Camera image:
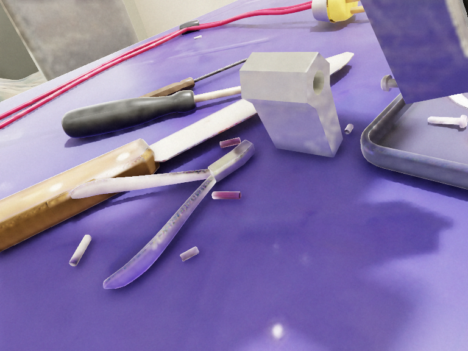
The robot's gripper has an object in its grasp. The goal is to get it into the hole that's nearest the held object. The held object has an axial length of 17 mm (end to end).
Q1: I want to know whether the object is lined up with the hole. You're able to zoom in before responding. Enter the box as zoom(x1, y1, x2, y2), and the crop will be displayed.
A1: zoom(280, 40, 440, 200)
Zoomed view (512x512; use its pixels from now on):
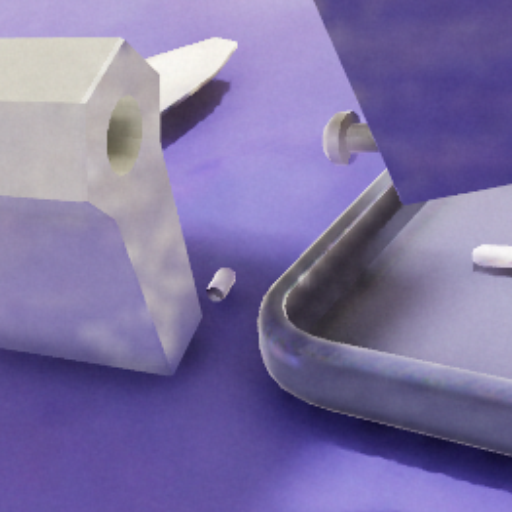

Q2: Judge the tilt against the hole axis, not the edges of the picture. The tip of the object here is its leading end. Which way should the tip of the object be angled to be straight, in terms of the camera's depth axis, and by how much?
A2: Toward the camera, 9°

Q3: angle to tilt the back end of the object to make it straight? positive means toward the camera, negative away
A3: -9°

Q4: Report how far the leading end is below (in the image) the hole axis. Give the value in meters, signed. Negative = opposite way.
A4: -0.0006

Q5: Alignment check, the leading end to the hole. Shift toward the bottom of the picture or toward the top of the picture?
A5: down

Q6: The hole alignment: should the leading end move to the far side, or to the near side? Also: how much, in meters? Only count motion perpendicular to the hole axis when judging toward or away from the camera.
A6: far side, 0.0072 m

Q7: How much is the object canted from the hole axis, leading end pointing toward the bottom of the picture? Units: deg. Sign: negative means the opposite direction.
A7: 3
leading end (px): [331, 138]
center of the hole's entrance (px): [124, 135]
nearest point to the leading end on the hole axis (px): [352, 145]
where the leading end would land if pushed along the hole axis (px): [96, 128]
